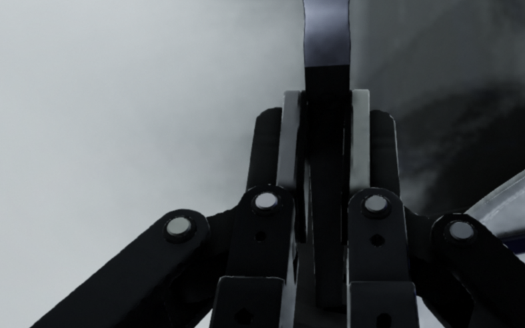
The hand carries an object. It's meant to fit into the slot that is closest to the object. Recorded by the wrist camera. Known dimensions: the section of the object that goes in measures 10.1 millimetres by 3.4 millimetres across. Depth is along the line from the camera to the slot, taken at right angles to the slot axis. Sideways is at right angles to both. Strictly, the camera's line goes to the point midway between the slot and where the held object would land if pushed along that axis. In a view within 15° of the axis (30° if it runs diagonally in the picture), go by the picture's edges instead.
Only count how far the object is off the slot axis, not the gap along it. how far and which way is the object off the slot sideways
3.1 mm left

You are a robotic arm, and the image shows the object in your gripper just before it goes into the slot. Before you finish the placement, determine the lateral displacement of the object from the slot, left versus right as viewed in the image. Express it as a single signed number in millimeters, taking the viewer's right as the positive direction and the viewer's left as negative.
-3.1 mm

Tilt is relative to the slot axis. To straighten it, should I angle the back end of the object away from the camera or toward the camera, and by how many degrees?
Away from the camera, 6.3 degrees

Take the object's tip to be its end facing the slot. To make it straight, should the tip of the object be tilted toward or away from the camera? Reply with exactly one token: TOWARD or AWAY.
TOWARD

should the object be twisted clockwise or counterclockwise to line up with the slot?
clockwise

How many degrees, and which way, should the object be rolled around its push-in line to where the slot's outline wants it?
7.7° clockwise.

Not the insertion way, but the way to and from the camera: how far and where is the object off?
2.0 mm too close to the camera

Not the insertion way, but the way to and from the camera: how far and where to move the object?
2.0 mm farther from the camera

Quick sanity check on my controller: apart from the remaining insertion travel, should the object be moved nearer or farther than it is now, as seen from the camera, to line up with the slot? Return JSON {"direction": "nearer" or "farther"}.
{"direction": "farther"}

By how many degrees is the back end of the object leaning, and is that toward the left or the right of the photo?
13.7°, toward the left.

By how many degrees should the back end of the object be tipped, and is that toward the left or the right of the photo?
13.7°, toward the right.

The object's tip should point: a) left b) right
a

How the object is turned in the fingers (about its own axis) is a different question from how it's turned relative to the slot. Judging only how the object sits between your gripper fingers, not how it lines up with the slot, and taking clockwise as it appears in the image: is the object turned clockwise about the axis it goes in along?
No

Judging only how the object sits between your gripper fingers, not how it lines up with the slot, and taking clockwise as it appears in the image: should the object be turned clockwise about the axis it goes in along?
Yes
